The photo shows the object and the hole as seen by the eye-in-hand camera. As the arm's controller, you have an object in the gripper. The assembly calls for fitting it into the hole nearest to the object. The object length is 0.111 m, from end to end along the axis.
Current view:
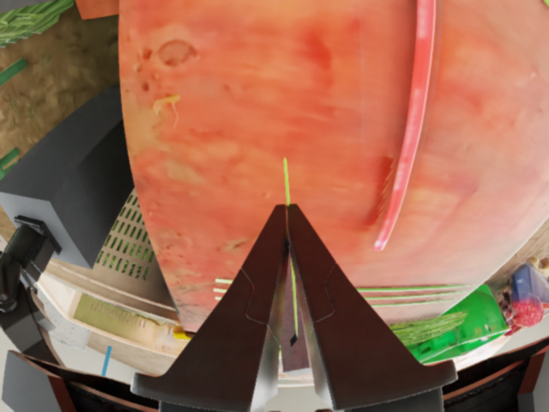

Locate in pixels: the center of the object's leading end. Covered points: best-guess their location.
[296, 337]
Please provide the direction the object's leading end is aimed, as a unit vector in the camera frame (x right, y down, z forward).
[0.09, 0.88, 0.46]
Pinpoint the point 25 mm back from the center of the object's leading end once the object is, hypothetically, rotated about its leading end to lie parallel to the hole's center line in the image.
[283, 326]
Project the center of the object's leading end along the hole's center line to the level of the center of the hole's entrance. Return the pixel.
[298, 338]
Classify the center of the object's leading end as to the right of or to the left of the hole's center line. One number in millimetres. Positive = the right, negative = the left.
2.9
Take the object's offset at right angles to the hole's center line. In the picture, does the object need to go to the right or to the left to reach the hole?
It needs to go to the left.
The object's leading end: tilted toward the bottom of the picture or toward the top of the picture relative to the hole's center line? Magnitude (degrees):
16 degrees down
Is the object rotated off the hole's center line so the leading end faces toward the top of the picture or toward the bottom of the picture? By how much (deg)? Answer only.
16 degrees down
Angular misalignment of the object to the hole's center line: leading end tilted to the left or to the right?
Left
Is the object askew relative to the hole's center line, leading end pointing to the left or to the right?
Left
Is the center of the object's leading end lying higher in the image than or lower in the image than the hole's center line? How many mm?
0.5 mm higher
